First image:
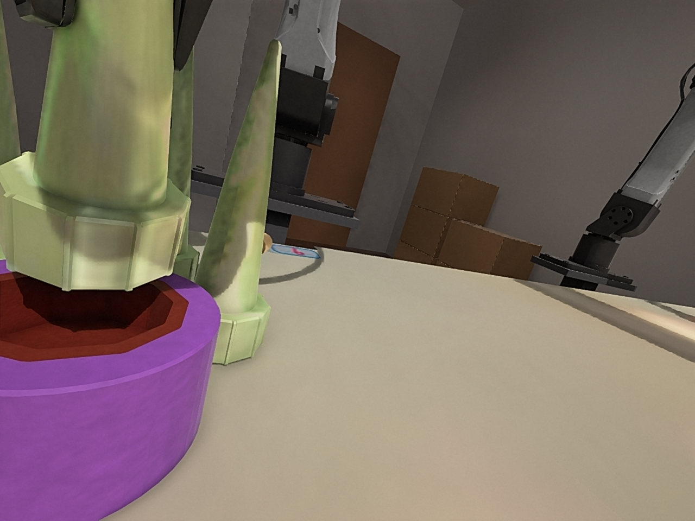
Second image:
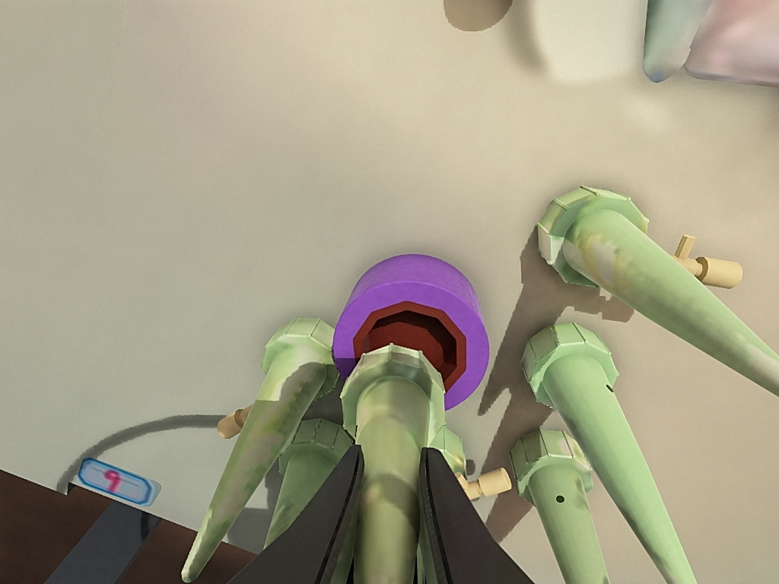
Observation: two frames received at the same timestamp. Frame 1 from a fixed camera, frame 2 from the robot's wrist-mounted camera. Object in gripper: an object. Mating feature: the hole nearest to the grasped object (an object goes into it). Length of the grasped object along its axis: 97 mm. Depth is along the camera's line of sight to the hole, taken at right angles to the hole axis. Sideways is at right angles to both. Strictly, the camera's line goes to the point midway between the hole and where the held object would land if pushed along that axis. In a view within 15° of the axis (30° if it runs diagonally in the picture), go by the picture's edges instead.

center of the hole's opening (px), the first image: [82, 302]
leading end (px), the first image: [99, 248]
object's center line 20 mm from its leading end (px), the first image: [107, 163]
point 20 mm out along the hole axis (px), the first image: [90, 207]
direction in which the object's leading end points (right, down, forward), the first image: [-0.40, 0.82, 0.42]
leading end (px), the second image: [394, 389]
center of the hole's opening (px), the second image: [409, 354]
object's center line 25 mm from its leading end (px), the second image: [392, 426]
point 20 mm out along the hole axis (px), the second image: [405, 389]
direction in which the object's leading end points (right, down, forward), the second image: [0.03, -0.16, 0.99]
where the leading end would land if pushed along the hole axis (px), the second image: [396, 374]
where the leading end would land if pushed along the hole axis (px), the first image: [96, 284]
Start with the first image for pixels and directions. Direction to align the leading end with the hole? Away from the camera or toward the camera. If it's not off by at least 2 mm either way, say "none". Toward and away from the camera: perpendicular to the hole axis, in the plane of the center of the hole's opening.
toward
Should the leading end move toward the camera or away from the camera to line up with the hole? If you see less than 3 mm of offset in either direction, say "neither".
toward
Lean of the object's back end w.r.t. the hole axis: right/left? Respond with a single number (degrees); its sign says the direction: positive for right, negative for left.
0
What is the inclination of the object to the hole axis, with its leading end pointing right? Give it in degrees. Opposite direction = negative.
0
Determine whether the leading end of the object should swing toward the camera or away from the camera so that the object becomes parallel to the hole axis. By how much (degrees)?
14° toward
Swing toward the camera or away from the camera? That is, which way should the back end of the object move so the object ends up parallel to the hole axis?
away
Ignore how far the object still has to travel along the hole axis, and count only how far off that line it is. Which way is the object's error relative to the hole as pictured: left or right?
Right
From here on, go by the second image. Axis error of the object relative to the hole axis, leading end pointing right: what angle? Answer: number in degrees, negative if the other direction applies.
-2
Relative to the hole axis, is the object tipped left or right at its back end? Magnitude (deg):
2° right
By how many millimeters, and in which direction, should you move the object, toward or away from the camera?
8.9 mm toward the camera
